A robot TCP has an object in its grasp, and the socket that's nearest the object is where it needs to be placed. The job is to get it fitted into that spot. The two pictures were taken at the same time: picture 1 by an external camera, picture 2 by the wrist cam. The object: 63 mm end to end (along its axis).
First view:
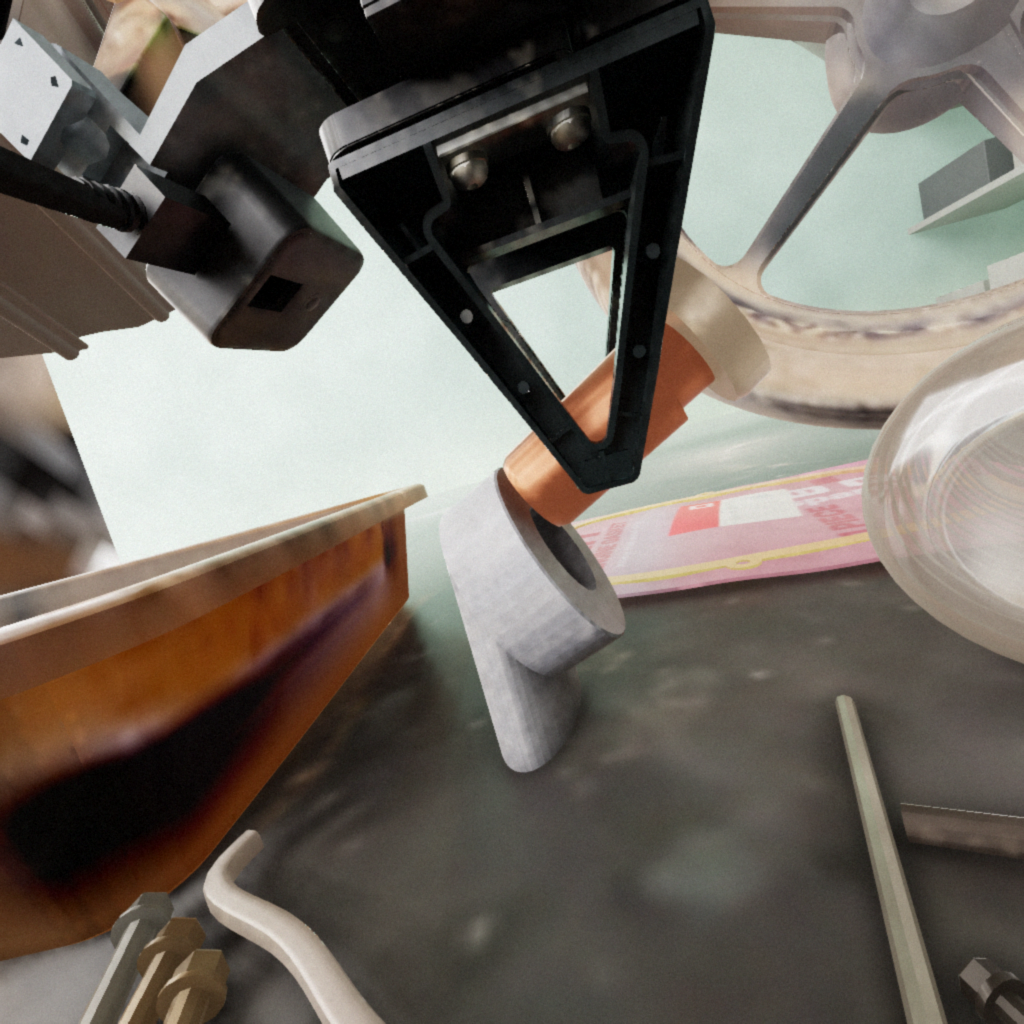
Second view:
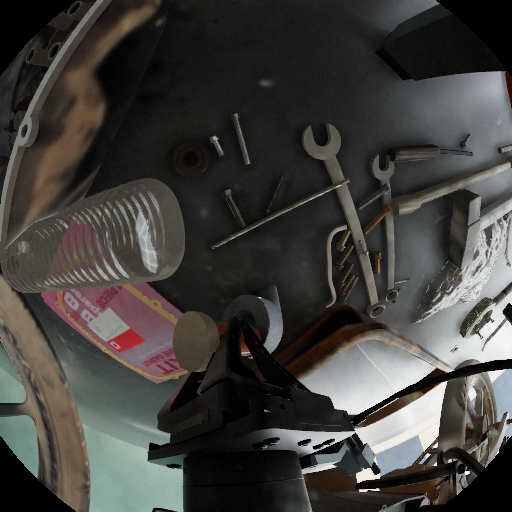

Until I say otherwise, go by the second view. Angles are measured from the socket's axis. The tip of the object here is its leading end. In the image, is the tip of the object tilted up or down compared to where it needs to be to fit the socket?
up

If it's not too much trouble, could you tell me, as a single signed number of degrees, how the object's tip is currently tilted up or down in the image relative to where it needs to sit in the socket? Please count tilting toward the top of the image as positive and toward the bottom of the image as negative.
+4°

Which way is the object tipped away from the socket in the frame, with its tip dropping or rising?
rising

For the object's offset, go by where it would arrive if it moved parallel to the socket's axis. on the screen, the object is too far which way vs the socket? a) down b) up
a

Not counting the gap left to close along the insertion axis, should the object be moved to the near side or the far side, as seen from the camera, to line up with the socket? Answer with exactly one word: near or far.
far

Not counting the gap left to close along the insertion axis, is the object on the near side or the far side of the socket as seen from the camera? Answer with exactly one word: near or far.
near

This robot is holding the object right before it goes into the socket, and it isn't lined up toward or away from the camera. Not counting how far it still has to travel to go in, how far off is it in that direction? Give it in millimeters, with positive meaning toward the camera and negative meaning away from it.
+13.4 mm

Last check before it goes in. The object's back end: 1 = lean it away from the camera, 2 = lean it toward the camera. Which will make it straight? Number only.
1

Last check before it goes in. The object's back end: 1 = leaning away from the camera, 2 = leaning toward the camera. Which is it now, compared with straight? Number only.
2
